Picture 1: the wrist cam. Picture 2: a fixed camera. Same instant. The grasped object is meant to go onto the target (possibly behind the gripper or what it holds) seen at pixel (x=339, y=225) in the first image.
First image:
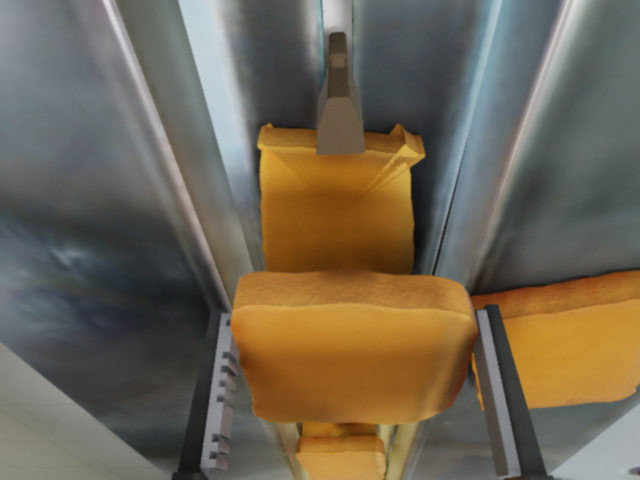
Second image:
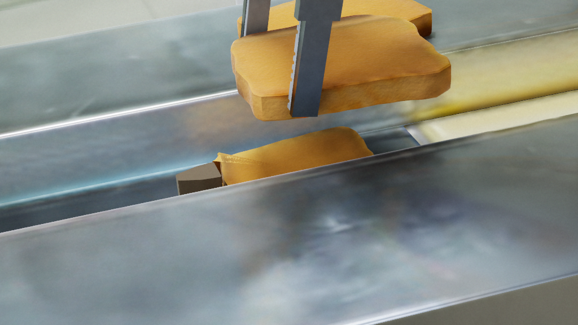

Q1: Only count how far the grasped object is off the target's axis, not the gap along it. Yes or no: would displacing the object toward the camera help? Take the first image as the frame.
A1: Yes
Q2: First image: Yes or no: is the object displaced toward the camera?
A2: No
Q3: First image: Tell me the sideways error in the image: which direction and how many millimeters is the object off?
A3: Right, 4.0 mm
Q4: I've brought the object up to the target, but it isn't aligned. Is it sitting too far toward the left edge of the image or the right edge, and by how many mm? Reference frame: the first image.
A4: The right edge, 4.0 mm
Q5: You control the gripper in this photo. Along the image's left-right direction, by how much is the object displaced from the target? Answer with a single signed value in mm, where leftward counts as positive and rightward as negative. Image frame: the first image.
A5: -4.0 mm
